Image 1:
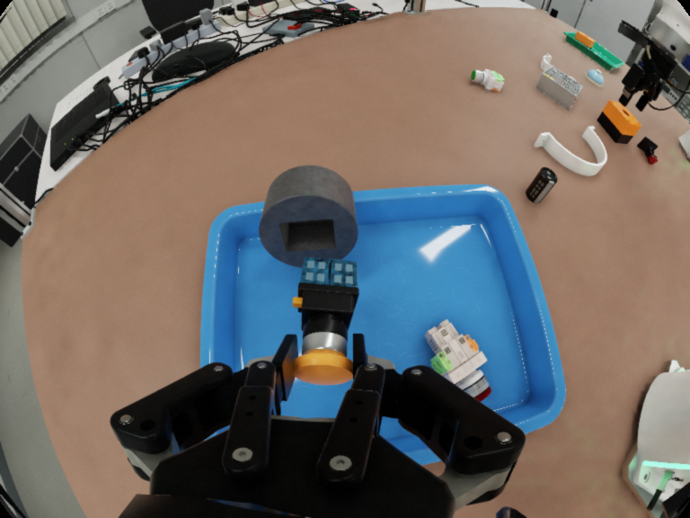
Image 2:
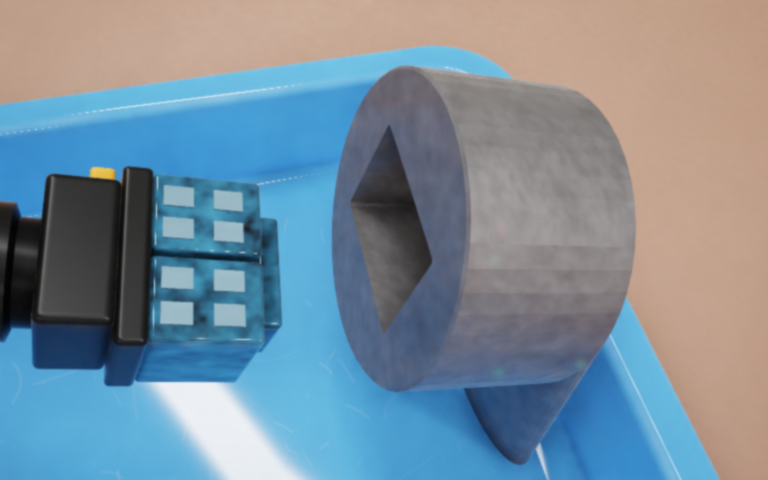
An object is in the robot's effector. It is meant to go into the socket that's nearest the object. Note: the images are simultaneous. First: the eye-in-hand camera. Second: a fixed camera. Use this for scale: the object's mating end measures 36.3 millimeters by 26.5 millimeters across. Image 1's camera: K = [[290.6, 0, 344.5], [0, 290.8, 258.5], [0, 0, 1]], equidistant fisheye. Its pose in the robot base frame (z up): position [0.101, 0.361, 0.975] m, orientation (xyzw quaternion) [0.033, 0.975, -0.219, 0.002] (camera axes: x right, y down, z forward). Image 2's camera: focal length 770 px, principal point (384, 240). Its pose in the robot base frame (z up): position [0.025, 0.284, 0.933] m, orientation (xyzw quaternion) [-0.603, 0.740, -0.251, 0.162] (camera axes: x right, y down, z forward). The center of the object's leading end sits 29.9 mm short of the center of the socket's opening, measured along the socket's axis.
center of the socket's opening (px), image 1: (308, 236)
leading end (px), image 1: (329, 266)
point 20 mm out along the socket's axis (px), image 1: (307, 255)
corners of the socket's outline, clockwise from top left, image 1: (278, 223), (333, 218), (335, 248), (286, 251)
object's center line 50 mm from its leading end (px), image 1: (325, 330)
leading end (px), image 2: (270, 286)
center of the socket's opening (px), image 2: (386, 228)
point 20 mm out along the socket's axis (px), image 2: (305, 225)
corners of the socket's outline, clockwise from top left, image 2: (389, 122), (433, 261), (383, 334), (349, 202)
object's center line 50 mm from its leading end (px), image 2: (8, 271)
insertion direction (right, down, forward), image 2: [0.91, 0.03, 0.41]
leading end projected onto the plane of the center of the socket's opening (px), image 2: (399, 286)
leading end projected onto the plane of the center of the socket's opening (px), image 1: (328, 236)
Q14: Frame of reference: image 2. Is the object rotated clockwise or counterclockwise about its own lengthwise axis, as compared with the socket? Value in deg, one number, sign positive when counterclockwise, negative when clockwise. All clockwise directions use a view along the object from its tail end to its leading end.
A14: -10
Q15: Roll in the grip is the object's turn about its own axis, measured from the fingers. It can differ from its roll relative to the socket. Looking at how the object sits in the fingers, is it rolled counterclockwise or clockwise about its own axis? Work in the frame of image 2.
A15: clockwise
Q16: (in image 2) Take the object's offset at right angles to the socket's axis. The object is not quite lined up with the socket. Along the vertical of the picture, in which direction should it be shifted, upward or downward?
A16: Upward
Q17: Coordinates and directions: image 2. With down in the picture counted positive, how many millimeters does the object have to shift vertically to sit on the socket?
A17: -13.3 mm
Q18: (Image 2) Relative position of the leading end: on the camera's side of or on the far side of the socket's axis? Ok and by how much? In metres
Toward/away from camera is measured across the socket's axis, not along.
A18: camera's side, 0.0075 m
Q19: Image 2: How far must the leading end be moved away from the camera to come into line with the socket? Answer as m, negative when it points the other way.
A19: +0.0075
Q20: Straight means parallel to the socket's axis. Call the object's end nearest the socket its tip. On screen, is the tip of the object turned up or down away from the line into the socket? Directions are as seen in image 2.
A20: down
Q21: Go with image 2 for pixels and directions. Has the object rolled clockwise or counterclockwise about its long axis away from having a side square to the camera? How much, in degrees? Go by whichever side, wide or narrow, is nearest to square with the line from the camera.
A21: counterclockwise, 24°
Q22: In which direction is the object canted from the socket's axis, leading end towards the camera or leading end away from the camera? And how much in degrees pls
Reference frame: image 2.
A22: towards, 2°
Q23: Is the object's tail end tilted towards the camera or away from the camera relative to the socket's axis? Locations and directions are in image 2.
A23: away
